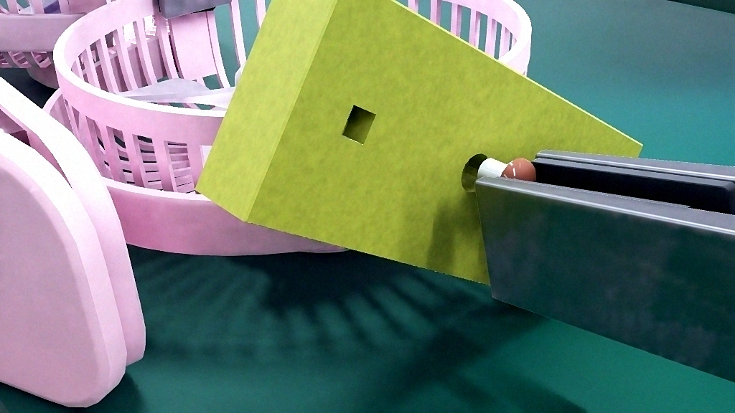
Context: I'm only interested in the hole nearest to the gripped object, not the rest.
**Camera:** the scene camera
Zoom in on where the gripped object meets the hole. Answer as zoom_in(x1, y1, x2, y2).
zoom_in(410, 90, 510, 190)
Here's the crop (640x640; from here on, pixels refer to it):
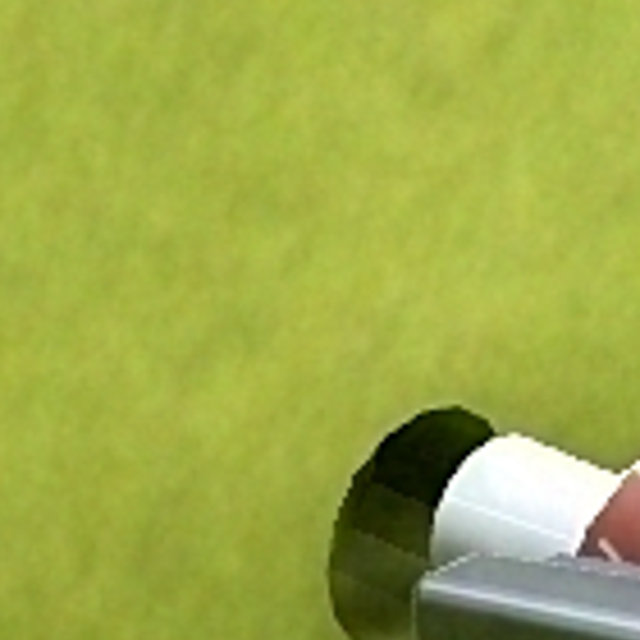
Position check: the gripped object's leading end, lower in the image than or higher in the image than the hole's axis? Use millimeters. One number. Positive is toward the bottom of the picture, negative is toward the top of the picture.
-1
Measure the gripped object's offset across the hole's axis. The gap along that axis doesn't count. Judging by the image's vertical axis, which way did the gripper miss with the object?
Up
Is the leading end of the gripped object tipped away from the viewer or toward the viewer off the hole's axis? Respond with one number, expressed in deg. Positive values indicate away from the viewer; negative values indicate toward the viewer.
0
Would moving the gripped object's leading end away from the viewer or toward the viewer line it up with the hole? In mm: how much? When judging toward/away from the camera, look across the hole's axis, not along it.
Away, 1 mm
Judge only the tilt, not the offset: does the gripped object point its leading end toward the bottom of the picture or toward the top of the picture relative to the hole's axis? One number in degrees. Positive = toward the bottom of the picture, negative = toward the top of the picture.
0
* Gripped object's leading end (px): (492, 520)
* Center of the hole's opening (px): (420, 531)
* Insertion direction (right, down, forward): [-0.63, -0.34, 0.70]
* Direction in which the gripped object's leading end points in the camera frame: [-0.63, -0.33, 0.70]
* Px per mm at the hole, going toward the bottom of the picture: 26.1
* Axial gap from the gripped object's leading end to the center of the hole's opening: 3 mm
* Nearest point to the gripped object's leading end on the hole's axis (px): (484, 559)
